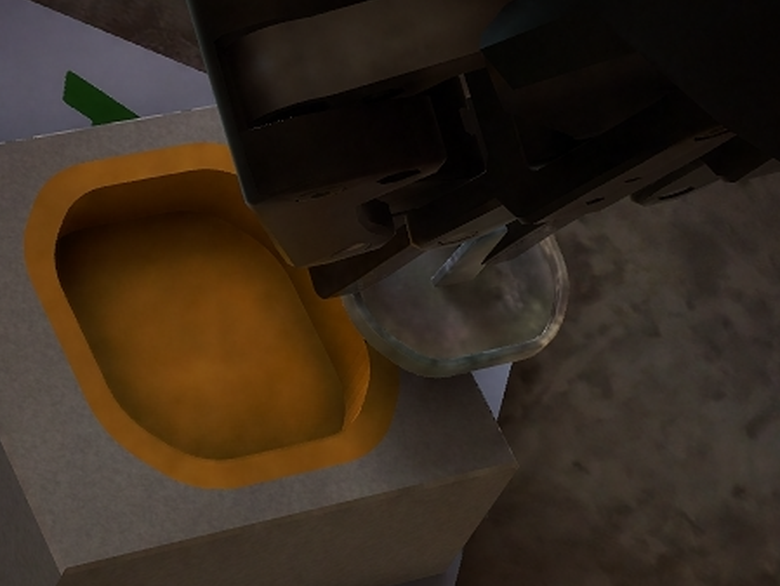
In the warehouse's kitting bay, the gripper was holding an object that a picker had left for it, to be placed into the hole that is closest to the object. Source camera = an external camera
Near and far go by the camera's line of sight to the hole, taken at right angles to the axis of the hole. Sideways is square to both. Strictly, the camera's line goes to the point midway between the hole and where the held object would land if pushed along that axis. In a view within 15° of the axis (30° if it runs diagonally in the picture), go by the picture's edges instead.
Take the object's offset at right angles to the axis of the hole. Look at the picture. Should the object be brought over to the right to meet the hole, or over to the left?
left

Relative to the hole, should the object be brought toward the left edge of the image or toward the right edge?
It should be brought toward the left edge.

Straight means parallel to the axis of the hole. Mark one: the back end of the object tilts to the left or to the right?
right

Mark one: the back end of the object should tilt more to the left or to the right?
left

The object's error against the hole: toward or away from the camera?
Away

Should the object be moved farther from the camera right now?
No

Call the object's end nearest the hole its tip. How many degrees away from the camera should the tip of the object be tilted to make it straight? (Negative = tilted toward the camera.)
-5°

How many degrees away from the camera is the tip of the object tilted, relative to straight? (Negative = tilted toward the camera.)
5°

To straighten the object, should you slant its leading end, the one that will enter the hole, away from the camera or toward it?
toward
